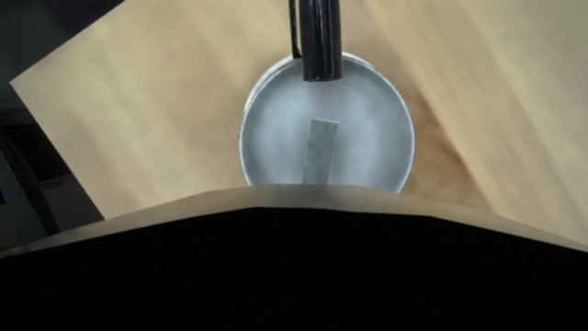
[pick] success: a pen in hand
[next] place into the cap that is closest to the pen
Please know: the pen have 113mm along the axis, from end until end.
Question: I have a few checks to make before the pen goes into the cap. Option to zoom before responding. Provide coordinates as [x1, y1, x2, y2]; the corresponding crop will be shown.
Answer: [250, 60, 390, 200]
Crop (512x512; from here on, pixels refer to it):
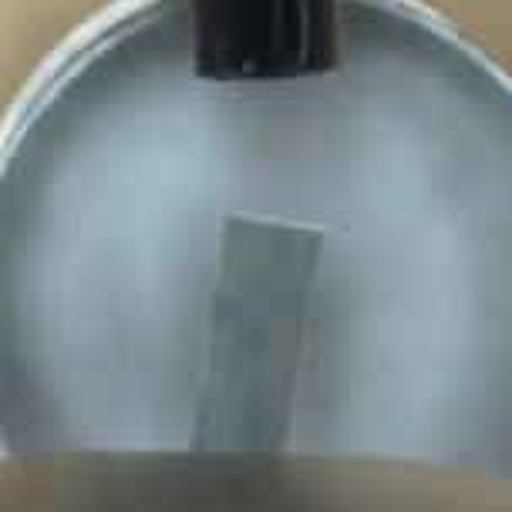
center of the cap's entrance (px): (268, 75)
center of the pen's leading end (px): (275, 221)
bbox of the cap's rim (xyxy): [210, 71, 326, 79]
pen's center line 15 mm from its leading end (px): (249, 385)
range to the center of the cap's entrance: 15.5 cm
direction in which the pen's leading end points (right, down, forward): [0.15, -0.98, -0.16]
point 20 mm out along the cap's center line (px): (279, 301)
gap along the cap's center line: 13 mm
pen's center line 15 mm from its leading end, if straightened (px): (283, 387)
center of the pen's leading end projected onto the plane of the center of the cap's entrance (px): (267, 75)
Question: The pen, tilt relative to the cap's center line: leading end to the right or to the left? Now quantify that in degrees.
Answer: right, 12°
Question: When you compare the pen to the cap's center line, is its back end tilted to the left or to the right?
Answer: left
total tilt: 12°
